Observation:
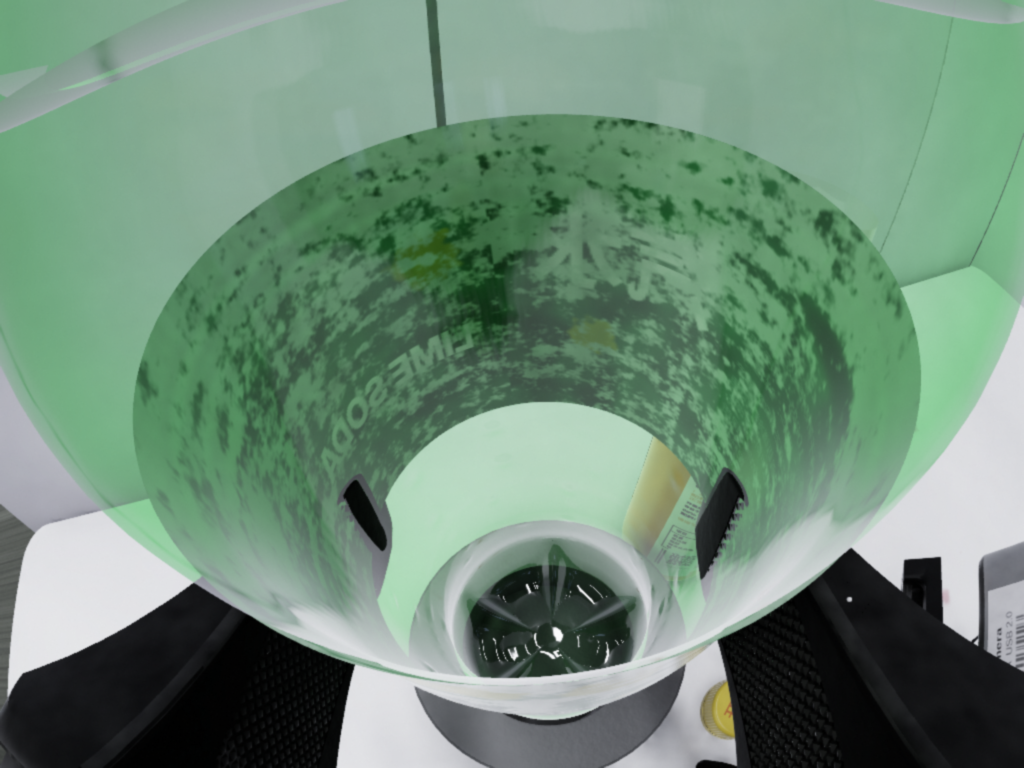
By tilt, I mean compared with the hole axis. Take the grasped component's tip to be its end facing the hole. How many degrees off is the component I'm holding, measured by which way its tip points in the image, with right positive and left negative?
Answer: 3°

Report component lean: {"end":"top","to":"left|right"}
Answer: {"end":"top","to":"left"}
